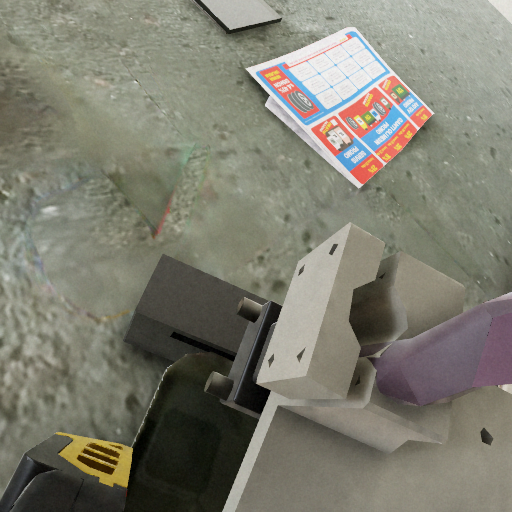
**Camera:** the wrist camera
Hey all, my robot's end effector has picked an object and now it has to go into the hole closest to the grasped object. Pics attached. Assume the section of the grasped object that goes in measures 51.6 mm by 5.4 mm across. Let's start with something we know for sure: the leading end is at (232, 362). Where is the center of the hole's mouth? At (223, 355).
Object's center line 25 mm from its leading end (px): (216, 414)
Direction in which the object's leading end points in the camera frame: [0.26, -0.78, 0.57]
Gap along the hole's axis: 2.0 mm
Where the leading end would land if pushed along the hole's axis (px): (233, 358)
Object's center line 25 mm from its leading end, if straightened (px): (217, 415)

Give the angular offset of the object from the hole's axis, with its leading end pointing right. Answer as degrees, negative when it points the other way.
1

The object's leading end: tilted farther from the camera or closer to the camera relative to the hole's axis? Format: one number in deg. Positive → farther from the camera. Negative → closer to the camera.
-1

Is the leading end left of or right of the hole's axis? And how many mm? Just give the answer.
5.4 mm right
